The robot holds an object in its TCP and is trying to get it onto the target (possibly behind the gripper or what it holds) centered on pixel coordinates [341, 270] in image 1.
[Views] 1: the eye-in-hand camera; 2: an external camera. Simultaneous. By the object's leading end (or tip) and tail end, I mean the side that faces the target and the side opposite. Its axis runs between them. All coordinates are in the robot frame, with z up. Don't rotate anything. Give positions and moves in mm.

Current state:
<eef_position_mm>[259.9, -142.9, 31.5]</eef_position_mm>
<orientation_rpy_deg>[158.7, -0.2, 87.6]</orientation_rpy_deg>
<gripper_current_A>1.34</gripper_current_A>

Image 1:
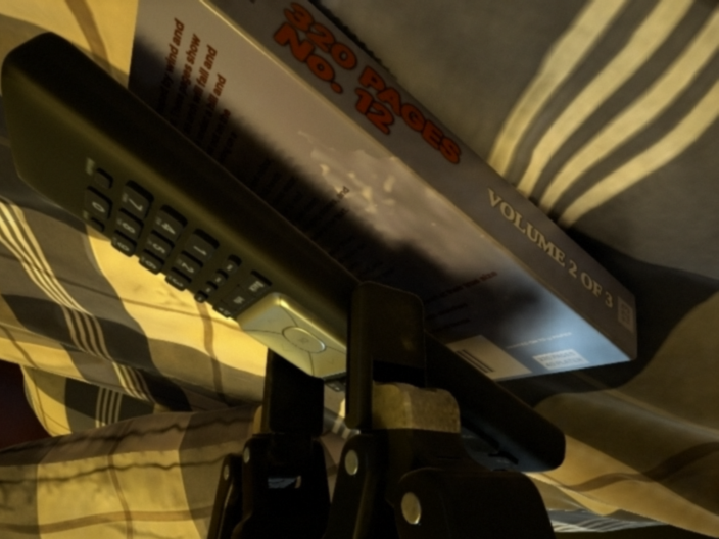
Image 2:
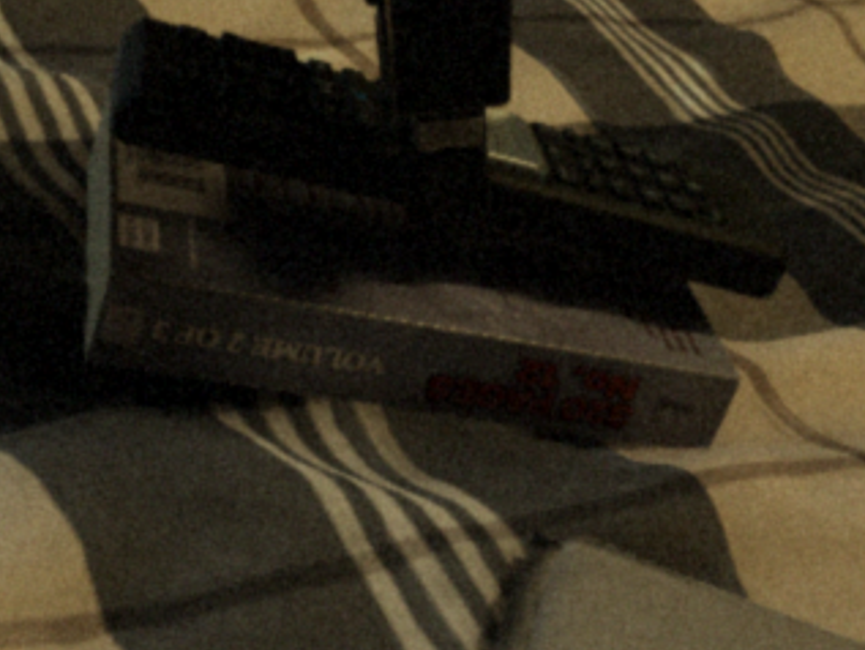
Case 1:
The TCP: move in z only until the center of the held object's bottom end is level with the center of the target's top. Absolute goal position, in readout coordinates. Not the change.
[259.9, -142.9, 16.8]
